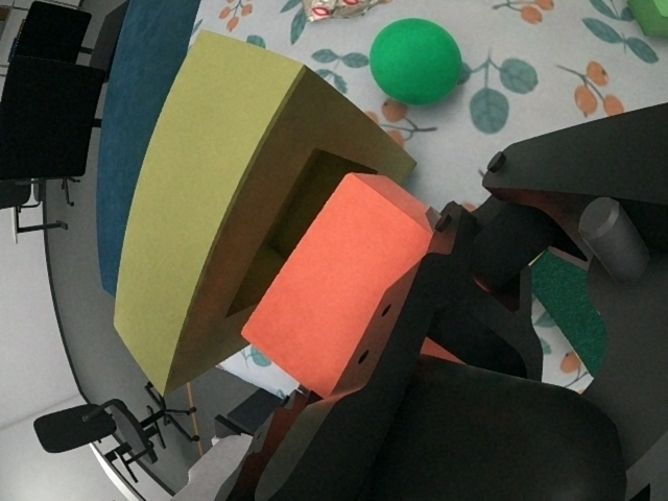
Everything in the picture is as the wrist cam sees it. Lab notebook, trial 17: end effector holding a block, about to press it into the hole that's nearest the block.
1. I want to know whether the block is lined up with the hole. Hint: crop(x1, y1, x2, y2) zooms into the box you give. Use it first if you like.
crop(150, 60, 460, 370)
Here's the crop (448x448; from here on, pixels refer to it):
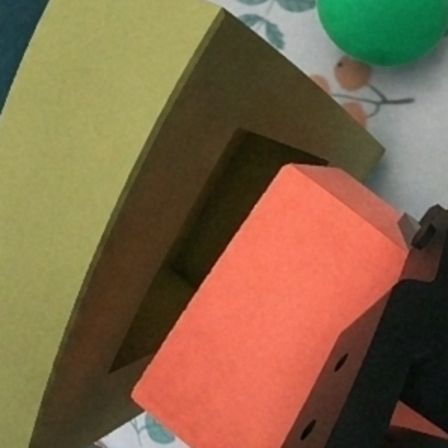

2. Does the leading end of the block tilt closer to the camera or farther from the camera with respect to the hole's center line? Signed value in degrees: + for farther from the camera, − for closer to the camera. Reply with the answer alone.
-8.2

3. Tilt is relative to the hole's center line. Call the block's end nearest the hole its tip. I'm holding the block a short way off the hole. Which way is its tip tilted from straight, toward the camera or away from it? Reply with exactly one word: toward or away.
toward

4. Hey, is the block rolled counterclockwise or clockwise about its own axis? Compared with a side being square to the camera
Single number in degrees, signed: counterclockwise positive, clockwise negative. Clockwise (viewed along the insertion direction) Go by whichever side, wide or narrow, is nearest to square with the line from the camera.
+22.6
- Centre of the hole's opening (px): (230,253)
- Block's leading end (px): (246,265)
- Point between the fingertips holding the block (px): (349,339)
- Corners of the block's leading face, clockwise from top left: (285,160), (338,166), (227,315), (127,396)
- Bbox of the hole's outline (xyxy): [106, 126, 330, 375]
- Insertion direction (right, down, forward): [-0.75, -0.61, 0.24]
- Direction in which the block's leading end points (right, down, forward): [-0.77, -0.63, 0.10]
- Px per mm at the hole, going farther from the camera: 1.1
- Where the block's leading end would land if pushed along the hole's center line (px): (229,252)
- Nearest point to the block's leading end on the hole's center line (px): (247,267)
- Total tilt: 8.2°
